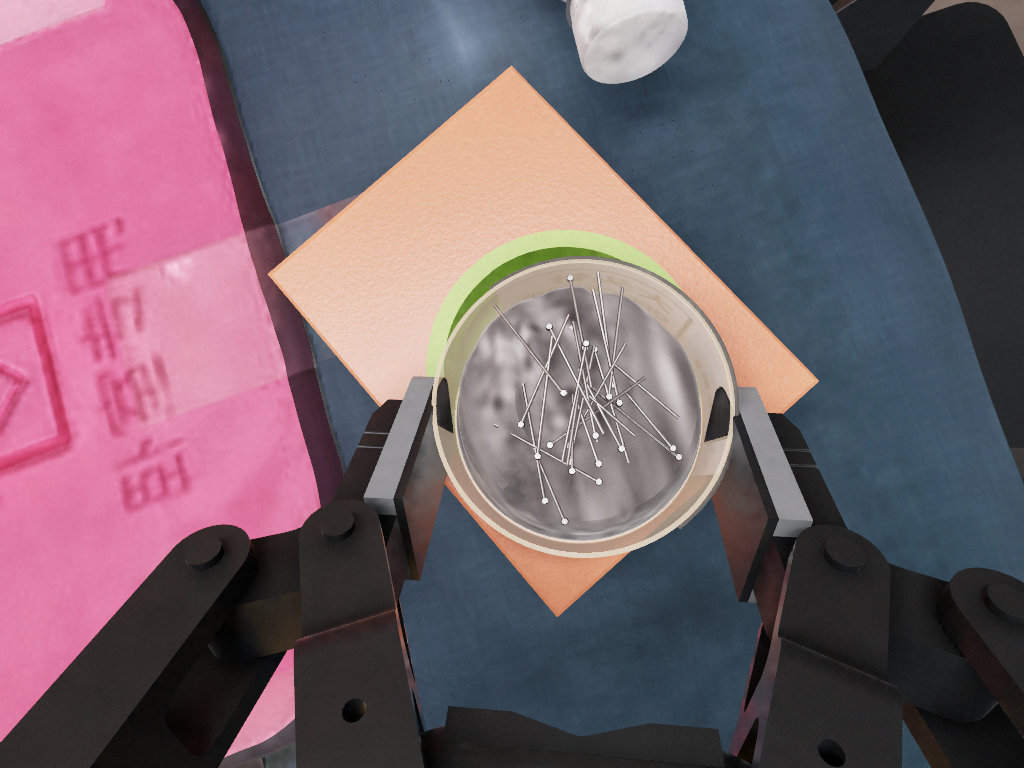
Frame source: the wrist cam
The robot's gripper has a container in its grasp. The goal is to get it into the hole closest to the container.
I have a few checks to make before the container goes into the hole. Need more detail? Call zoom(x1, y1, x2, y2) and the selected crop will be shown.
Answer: zoom(210, 30, 840, 660)
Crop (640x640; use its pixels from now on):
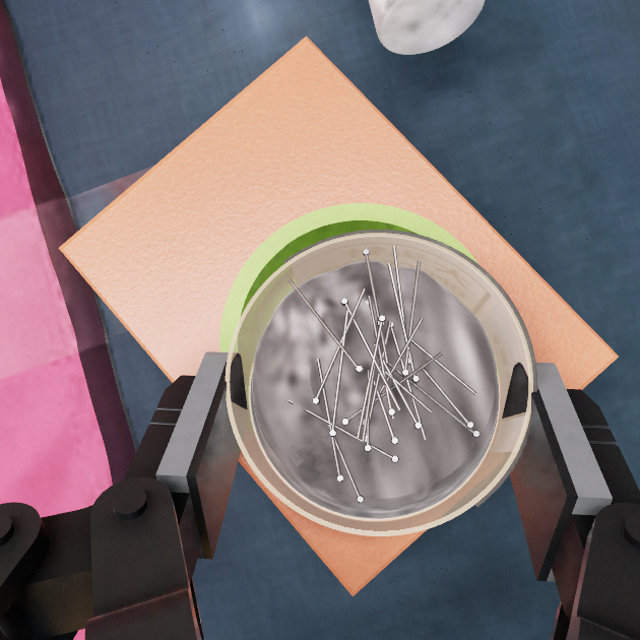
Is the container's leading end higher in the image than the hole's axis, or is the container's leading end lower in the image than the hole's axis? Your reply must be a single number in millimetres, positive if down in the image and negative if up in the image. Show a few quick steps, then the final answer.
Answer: Leading end at [372, 392], hole at [360, 339]
Gap along the axis ≈ 8.6 mm
Pushed straight in, it lands at [370, 394]
Its miss has a component of 54.9 px down in the image
Scale that way ≈ 4.01 px/mm
Offset = 54.9 / 4.01 = 13.7 mm
So: 13.7
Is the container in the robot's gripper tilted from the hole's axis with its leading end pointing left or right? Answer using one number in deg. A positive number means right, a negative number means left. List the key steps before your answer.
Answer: Leading end at [372, 392]
30 mm back along its center line: [377, 373]
If it were straight, that would be at [382, 382]
The difference has a component of 4.8 px left
At about 5.57 px/mm, that's 4.8 / 5.57 = 0.9 mm
Its back end leans asin(0.9 / 30) = 2° that way, so its leading end points right
So: 2
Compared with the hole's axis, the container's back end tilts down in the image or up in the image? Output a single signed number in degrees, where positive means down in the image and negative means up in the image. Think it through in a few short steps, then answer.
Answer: Leading end at [372, 392]
30 mm back along its center line: [377, 373]
If it were straight, that would be at [382, 382]
The difference has a component of 9.9 px up in the image
At about 5.53 px/mm, that's 9.9 / 5.53 = 1.8 mm
Its back end leans asin(1.8 / 30) = 3° that way, so its leading end points down in the image
So: -3
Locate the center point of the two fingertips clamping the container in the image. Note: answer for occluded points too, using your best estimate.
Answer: [373, 397]
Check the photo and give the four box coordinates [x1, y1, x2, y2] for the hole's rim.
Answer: [238, 220, 485, 464]
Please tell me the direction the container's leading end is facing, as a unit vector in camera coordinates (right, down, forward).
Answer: [0.08, 0.17, 0.98]
